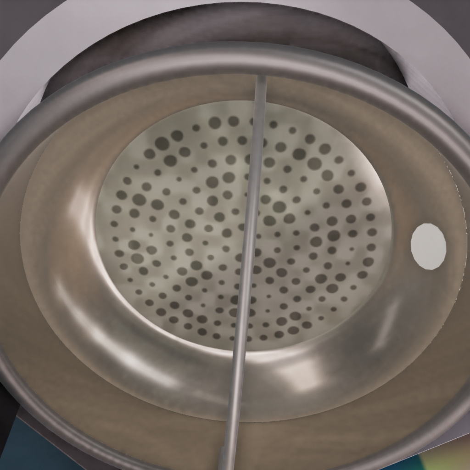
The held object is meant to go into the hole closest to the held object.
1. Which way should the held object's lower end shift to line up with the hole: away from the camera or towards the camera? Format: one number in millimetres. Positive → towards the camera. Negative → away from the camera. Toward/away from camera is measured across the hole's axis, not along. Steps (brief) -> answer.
Leading end at (241, 240), hole at (237, 252)
Gap along the axis ≈ 2.3 mm
Pushed straight in, it lands at (240, 229)
Its miss has a component of 22.6 px towards the camera
Scale that way ≈ 6.94 px/mm
Offset = 22.6 / 6.94 = 3.3 mm
Answer: -3.3
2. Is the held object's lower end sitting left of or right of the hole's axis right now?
right
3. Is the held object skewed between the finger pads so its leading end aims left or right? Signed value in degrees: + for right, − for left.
1
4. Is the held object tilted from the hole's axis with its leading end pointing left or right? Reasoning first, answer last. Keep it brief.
Leading end at (241, 240)
20 mm back along its center line: (233, 367)
If it were straight, that would be at (258, 367)
The difference has a component of 24.5 px left
At about 11.71 px/mm, that's 24.5 / 11.71 = 2.1 mm
Its rear end leans asin(2.1 / 20) = 6° that way, so its leading end points right
Answer: right
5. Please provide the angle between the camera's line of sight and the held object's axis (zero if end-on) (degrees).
33
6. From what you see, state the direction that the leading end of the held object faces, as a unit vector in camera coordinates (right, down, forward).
[0.04, -0.54, 0.84]
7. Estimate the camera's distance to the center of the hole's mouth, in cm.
6.8 cm
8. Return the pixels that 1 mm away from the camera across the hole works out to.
6.8
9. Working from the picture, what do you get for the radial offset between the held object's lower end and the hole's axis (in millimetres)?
3.3
